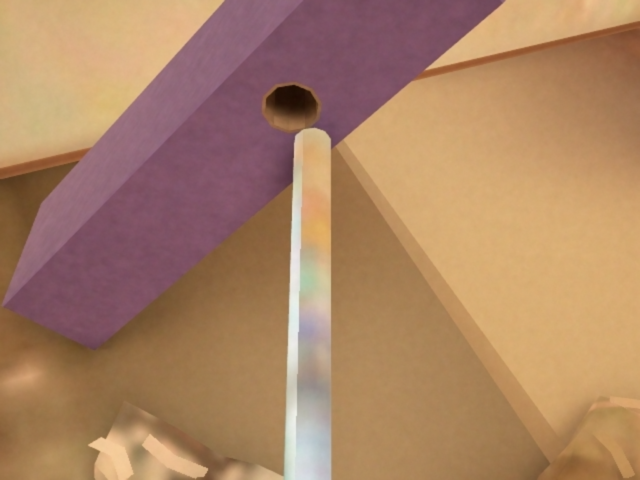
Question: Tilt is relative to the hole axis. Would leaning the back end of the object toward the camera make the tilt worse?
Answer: No

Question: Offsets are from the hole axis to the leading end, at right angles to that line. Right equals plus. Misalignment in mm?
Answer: 3.8 mm

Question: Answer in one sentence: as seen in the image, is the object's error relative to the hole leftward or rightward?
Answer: Its error is rightward.

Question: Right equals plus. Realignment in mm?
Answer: -3.8 mm

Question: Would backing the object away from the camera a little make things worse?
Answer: Yes
